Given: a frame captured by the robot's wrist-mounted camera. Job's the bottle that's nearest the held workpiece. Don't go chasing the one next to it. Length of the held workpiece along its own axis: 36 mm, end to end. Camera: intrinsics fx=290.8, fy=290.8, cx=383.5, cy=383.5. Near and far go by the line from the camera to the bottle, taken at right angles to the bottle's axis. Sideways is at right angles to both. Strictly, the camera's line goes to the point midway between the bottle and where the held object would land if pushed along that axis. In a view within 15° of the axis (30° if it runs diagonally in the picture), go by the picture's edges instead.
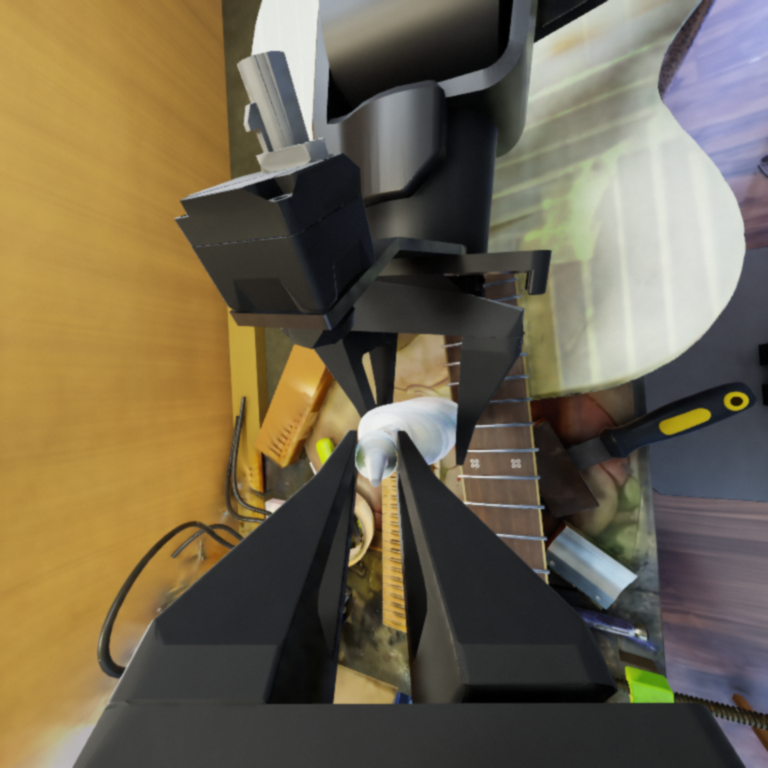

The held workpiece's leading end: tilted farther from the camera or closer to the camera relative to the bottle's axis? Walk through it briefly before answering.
Leading end at [376, 450]
30 mm back along its center line: [375, 476]
If it were straight, that would be at [334, 473]
The difference has a component of 31.2 px closer to the camera
At about 2.87 px/mm, that's 31.2 / 2.87 = 10.9 mm
Its rear end leans asin(10.9 / 30) = 21° that way, so its leading end points farther from the camera
Final answer: Farther
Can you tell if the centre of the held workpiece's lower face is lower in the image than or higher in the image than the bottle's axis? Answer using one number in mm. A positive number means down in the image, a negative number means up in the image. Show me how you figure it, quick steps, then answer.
Leading end at [376, 450], bottle at [383, 441]
Gap along the axis ≈ 6.0 mm
Pushed straight on, it lands at [383, 447]
Its miss has a component of 5.3 px down in the image
Scale that way ≈ 2.47 px/mm
Offset = 5.3 / 2.47 = 2.1 mm
Final answer: 2.1
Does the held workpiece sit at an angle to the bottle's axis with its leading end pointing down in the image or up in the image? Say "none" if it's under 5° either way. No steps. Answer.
Up
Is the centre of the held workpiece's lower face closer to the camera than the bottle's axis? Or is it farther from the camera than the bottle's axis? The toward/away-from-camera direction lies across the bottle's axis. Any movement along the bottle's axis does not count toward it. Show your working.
Leading end at [376, 450], bottle at [383, 441]
Gap along the axis ≈ 6.0 mm
Pushed straight on, it lands at [383, 447]
Its miss has a component of 3.2 px farther from the camera
Scale that way ≈ 2.17 px/mm
Offset = 3.2 / 2.17 = 1.5 mm
Final answer: Farther
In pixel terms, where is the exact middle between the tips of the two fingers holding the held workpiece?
[377, 442]
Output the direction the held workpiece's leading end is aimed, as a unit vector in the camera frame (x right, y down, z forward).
[-0.01, -0.02, 1.00]
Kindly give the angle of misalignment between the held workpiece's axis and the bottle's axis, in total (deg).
24°
